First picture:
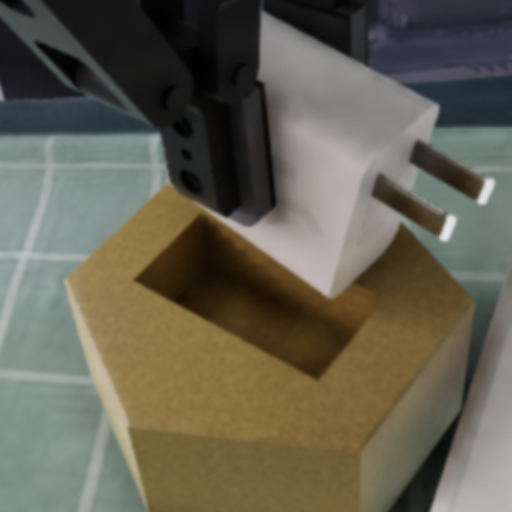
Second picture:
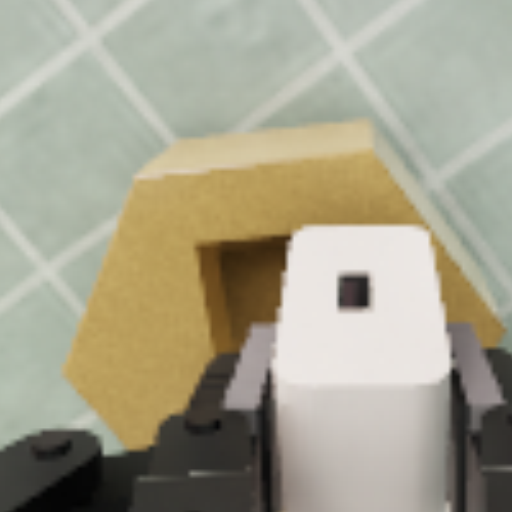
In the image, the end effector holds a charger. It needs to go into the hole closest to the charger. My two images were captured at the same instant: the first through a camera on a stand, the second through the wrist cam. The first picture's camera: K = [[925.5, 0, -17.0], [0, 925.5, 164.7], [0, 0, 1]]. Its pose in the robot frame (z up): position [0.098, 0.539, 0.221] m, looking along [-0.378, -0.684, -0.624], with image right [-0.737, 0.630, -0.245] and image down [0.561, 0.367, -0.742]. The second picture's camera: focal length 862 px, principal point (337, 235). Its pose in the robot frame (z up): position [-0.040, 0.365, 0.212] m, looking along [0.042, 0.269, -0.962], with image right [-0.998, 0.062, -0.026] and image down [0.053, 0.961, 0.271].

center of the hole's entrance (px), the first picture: (253, 288)
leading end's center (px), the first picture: (275, 216)
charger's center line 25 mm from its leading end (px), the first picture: (287, 149)
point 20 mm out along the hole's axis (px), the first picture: (247, 231)
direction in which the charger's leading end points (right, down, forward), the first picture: [0.12, 0.66, 0.74]
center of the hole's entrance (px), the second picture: (280, 353)
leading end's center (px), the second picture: (361, 334)
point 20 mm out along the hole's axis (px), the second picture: (270, 396)
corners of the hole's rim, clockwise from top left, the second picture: (195, 243), (332, 229), (359, 456), (232, 467)
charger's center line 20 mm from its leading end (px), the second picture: (362, 395)
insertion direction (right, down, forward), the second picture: [0.03, -0.27, 0.96]
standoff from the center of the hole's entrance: 6.5 mm
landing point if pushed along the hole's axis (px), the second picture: (361, 322)
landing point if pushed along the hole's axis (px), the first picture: (276, 235)

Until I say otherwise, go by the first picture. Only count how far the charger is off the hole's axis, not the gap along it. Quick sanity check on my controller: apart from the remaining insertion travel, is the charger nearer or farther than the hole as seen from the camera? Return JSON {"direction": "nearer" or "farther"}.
{"direction": "farther"}

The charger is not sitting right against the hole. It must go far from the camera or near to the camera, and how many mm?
Near to the camera, by 17.5 mm.

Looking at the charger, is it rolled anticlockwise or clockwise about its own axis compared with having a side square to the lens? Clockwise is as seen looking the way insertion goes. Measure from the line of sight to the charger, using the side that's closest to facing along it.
clockwise

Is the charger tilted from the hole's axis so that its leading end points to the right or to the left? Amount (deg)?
8° left

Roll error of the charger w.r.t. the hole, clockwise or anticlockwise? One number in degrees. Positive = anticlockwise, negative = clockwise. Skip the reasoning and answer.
-5

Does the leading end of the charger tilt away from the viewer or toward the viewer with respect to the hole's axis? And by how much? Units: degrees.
7° away

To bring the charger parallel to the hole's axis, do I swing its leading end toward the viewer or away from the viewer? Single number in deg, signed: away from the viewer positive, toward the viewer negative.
-7

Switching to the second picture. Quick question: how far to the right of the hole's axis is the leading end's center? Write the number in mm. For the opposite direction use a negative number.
+16.3

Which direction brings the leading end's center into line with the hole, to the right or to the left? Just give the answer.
left

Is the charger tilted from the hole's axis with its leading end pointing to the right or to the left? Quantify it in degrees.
2° left
